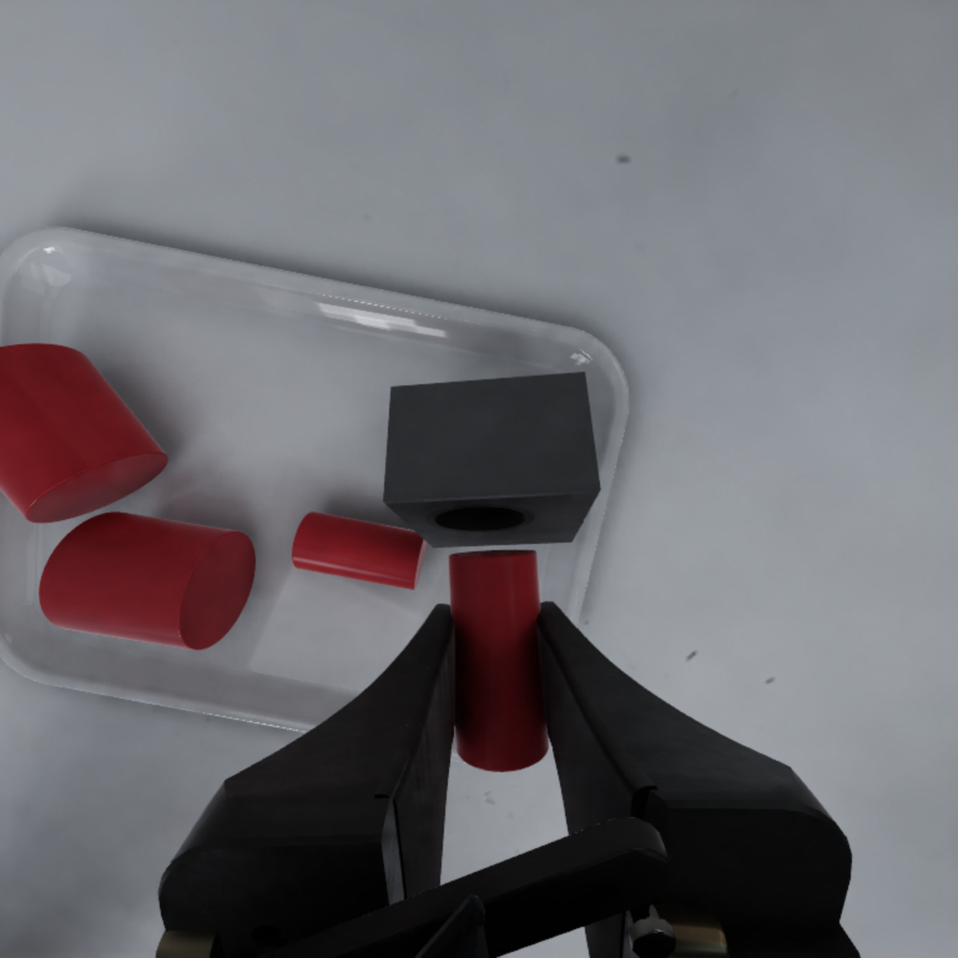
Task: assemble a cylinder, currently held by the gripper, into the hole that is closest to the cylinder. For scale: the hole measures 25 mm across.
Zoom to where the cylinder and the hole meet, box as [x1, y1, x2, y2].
[310, 480, 720, 890]
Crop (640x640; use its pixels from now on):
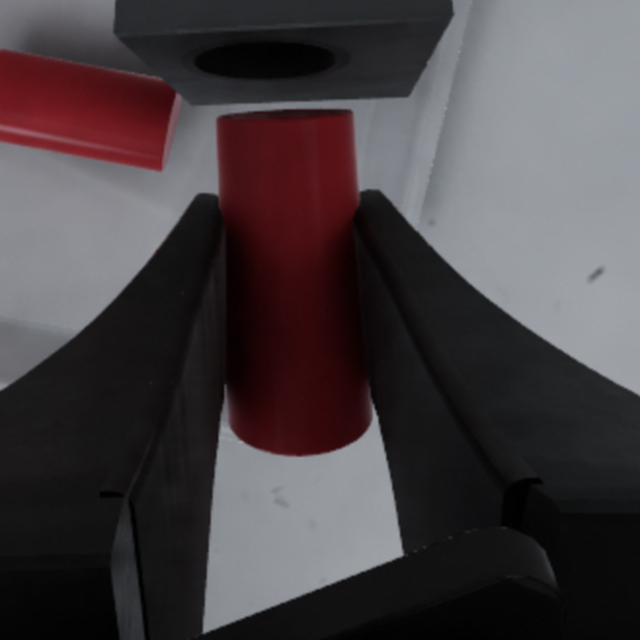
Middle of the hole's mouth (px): (265, 62)
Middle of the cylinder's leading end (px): (284, 113)
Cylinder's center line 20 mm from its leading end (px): (290, 232)
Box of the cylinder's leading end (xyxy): [215, 108, 353, 119]
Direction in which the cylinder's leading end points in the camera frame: [-0.05, -0.99, 0.12]
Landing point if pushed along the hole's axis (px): (283, 66)

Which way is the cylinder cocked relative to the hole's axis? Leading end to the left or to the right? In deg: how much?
1° left

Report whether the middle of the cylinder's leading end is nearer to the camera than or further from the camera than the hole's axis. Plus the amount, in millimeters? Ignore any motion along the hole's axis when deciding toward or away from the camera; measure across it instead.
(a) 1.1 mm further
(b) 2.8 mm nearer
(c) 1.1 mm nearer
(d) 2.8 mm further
d

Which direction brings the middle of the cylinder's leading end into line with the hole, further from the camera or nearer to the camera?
Nearer

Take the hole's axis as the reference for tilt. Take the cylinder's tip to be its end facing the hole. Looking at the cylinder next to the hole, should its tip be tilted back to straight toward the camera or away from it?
Its tip should be tilted back away from the camera.

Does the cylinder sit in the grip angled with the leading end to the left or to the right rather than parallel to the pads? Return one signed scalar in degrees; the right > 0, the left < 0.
0
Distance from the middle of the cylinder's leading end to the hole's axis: 4.2 mm
